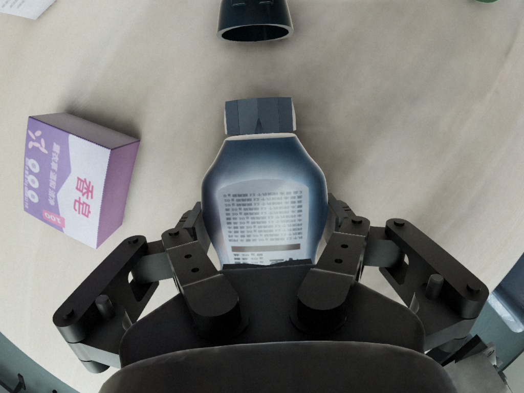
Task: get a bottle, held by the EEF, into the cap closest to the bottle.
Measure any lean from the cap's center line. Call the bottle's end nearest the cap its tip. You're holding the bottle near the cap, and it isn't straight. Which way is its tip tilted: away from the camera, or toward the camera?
away
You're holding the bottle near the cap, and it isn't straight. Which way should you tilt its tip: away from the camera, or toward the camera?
toward
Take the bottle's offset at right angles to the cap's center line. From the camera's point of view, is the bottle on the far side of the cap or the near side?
The near side
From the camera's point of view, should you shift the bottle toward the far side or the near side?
The far side
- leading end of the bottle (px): (258, 99)
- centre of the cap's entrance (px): (255, 34)
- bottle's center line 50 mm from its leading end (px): (264, 196)
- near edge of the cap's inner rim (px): (254, 24)
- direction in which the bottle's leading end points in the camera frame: [-0.06, -0.95, -0.30]
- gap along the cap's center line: 35.8 mm
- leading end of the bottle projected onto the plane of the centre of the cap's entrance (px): (254, 30)
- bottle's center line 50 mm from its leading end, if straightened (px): (264, 195)
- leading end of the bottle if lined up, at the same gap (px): (259, 99)
